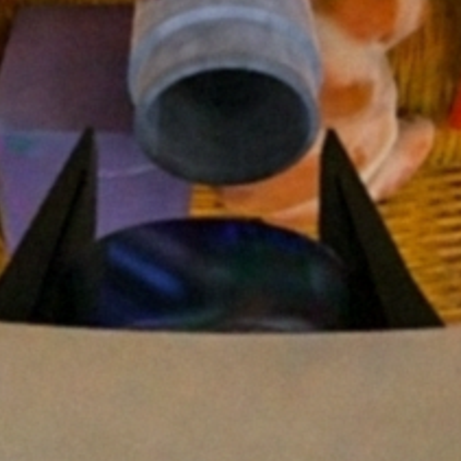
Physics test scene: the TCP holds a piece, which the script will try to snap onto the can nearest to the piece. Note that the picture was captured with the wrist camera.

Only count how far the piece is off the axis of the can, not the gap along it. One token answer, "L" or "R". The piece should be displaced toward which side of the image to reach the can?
R

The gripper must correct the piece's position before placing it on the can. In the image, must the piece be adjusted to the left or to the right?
To the right

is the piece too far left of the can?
yes

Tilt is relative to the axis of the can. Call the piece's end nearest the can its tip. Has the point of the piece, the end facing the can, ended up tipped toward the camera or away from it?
Toward the camera

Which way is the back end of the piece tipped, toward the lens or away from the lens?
Away from the lens
